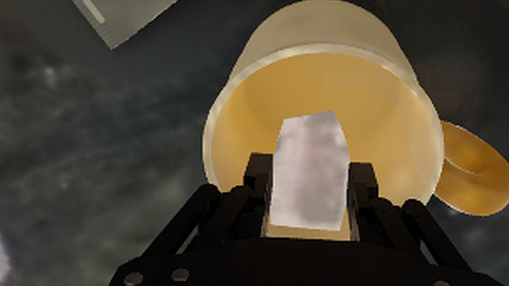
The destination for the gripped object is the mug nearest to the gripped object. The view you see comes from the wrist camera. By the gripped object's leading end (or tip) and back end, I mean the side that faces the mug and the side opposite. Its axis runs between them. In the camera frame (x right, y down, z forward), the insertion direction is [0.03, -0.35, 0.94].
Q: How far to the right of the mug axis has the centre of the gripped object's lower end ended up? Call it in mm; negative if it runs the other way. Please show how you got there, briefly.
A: Leading end at [312, 161], mug at [322, 158]
Gap along the axis ≈ 4.0 mm
Pushed straight in, it lands at [312, 155]
Its miss has a component of 9.9 px to the left
Scale that way ≈ 2.62 px/mm
Offset = 9.9 / 2.62 = 3.8 mm
=> -3.8

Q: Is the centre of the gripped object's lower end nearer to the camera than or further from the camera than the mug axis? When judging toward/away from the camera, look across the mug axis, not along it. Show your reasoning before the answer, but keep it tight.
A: Leading end at [312, 161], mug at [322, 158]
Gap along the axis ≈ 4.0 mm
Pushed straight in, it lands at [312, 155]
Its miss has a component of 3.3 px nearer to the camera
Scale that way ≈ 2.25 px/mm
Offset = 3.3 / 2.25 = 1.5 mm
=> nearer

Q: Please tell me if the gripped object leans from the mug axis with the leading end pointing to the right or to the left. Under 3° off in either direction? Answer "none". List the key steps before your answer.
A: Leading end at [312, 161]
10 mm back along its center line: [311, 180]
If it were straight, that would be at [312, 177]
The difference has a component of 0.2 px to the left
At about 2.82 px/mm, that's 0.2 / 2.82 = 0.1 mm
Its back end leans asin(0.1 / 10) = 1° that way, so its leading end points to the right
=> none

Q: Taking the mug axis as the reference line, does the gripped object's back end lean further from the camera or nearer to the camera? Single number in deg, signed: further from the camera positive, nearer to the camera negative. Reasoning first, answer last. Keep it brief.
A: Leading end at [312, 161]
10 mm back along its center line: [311, 180]
If it were straight, that would be at [312, 177]
The difference has a component of 3.6 px further from the camera
At about 2.38 px/mm, that's 3.6 / 2.38 = 1.5 mm
Its back end leans asin(1.5 / 10) = 9° that way, so its leading end points nearer to the camera
=> 9

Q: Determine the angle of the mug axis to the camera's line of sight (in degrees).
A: 33°
